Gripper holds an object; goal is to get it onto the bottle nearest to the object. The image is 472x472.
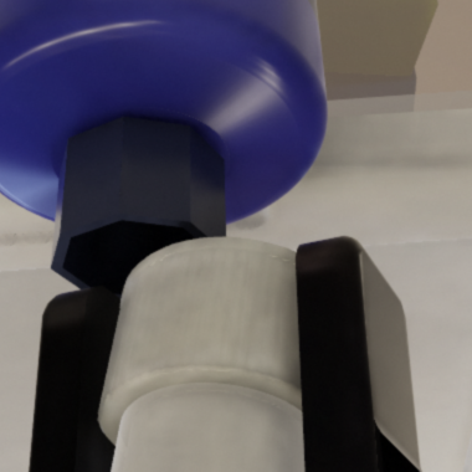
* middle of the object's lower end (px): (236, 311)
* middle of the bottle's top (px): (138, 261)
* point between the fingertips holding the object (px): (224, 292)
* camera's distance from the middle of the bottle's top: 13.1 cm
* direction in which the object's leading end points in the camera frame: [0.10, -0.67, 0.73]
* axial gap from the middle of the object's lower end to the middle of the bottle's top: 7.1 mm
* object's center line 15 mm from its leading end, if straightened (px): (240, 432)

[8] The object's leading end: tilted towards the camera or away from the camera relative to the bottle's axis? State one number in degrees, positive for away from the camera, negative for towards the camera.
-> 8.9

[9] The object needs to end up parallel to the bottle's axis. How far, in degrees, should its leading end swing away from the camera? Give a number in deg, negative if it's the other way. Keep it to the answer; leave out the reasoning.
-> -8.9

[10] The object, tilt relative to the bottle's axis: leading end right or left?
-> right
